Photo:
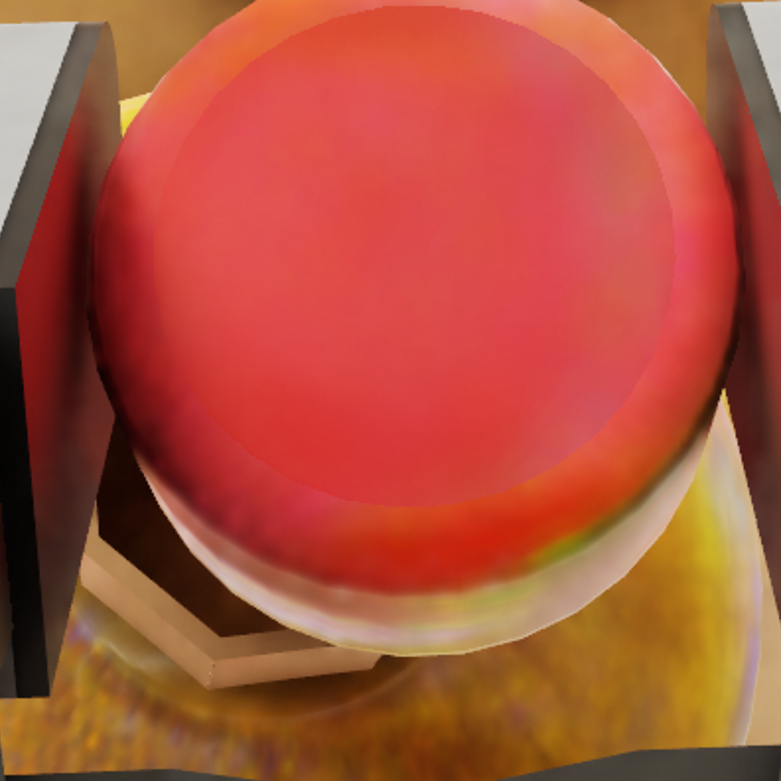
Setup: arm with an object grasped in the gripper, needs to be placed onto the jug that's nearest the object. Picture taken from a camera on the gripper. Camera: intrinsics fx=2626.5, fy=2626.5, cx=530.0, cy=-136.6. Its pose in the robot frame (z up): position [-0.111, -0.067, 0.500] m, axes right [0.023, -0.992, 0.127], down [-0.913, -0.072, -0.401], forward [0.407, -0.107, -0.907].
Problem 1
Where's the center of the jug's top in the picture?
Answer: (283, 437)
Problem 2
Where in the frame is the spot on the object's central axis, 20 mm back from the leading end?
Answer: (416, 255)
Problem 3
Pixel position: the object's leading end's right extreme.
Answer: (717, 356)
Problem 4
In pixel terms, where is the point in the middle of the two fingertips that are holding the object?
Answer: (415, 202)
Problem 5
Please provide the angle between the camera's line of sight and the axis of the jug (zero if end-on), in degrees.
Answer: 12 deg
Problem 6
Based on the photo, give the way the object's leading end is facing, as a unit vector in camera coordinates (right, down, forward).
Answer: [-0.02, 0.44, 0.90]
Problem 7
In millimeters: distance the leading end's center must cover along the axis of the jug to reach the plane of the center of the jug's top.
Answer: Unclear from nearly end-on: roughly 8 to 28 mm. A look from the side would help.
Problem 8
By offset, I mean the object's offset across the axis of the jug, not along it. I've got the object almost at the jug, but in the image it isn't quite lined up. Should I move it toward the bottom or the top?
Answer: bottom
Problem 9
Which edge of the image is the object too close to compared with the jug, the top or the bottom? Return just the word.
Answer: top
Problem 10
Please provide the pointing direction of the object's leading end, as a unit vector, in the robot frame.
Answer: [-0.04, -0.11, -0.99]
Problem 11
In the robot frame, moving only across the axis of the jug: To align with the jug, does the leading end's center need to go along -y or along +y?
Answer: +y
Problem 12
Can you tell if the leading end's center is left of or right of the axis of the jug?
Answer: right
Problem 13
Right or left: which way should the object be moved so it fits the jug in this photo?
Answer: left
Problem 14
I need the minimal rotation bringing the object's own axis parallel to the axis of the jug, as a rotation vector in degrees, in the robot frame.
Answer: [6, -2, 0]
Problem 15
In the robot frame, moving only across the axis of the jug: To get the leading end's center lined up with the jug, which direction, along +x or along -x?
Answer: -x
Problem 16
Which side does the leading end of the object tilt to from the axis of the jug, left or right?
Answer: right
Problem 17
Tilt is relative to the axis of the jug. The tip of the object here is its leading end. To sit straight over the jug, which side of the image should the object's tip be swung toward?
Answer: Left
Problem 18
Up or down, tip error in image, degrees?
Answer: Down 2°
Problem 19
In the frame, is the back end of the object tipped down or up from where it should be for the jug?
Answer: up
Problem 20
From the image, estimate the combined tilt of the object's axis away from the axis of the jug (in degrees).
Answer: 7 deg
